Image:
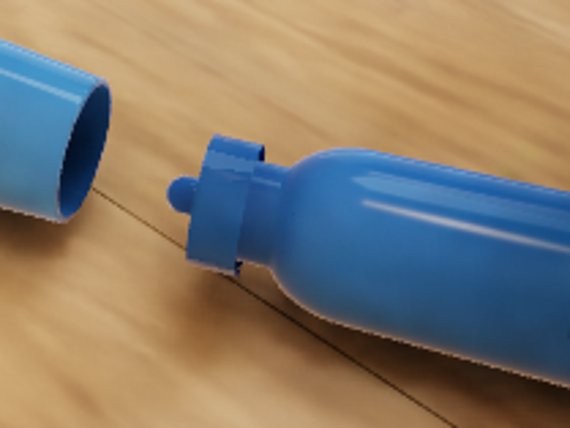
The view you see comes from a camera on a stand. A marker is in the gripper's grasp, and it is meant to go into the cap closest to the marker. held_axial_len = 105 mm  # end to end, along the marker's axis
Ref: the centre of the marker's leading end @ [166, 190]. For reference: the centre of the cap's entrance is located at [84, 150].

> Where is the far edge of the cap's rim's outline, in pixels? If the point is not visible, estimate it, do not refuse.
[101, 156]

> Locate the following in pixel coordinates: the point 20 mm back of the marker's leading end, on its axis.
[372, 240]

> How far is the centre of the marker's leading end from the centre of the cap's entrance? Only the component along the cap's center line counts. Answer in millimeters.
9.5 mm

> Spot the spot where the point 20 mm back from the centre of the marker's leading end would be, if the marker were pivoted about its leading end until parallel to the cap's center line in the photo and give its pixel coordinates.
[368, 254]

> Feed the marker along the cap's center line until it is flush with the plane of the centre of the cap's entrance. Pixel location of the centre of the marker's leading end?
[77, 161]

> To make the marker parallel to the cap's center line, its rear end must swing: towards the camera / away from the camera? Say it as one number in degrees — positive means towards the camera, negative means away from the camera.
4

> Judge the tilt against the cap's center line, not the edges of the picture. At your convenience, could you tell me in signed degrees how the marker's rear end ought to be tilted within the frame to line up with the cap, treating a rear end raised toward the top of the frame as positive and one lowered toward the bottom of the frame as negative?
-4°

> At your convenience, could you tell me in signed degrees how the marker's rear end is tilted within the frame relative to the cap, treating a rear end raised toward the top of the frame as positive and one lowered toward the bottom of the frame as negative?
+4°
